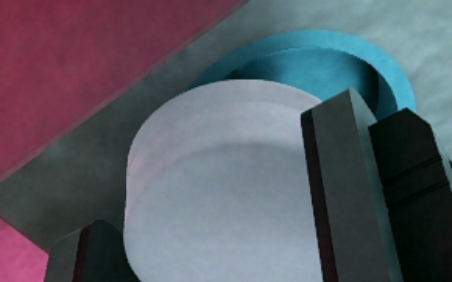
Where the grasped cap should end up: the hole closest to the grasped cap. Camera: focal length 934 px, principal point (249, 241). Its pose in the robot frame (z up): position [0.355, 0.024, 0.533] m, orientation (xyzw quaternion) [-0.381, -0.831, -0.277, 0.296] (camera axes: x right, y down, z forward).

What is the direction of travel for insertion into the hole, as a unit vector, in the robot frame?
[-0.61, 0.00, -0.79]
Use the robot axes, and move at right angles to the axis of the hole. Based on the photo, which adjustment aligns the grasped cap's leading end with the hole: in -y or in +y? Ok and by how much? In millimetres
+y, 5.5 mm
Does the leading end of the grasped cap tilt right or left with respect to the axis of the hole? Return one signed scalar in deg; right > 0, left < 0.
12
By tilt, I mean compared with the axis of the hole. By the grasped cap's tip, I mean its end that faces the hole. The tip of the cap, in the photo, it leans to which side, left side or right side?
right
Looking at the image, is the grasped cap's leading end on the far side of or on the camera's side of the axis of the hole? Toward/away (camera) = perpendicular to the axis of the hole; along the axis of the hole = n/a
camera's side
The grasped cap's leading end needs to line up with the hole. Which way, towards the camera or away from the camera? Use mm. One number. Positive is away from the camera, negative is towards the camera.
4.1
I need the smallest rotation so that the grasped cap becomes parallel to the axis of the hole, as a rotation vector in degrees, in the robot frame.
[-2, -11, 2]
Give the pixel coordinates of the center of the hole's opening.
(290, 147)
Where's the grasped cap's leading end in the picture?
(243, 171)
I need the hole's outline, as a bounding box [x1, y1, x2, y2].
[178, 47, 399, 232]
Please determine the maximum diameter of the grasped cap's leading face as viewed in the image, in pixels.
231 px
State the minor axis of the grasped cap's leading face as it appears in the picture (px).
171 px
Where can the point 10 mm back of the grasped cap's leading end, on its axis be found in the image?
(245, 222)
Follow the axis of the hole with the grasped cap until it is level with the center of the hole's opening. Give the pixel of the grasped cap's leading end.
(234, 147)
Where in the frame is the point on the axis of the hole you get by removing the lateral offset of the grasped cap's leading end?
(300, 171)
